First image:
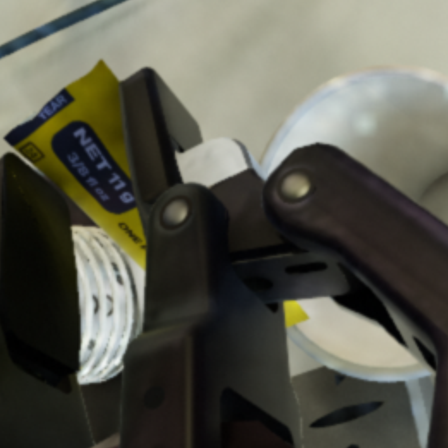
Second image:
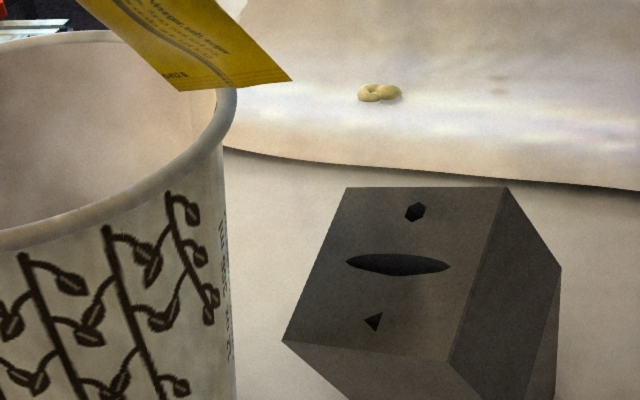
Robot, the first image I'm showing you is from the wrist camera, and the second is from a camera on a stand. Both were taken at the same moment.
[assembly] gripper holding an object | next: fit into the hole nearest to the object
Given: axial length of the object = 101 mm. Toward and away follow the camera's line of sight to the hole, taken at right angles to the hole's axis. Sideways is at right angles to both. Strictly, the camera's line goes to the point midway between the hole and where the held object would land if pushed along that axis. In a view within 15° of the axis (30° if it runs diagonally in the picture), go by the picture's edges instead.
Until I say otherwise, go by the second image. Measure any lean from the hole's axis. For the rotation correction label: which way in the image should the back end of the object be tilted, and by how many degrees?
Right, 3°
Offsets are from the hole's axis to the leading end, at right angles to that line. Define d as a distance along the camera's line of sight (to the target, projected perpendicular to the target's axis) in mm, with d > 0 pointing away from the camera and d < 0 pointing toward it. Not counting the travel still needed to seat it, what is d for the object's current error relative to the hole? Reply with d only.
-3.6
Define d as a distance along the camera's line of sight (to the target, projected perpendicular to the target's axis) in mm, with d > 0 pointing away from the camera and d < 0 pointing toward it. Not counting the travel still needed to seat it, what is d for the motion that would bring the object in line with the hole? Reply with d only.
3.6
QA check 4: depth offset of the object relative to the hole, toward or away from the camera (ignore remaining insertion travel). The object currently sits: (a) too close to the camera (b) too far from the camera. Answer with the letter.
a
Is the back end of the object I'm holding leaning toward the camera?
Yes.
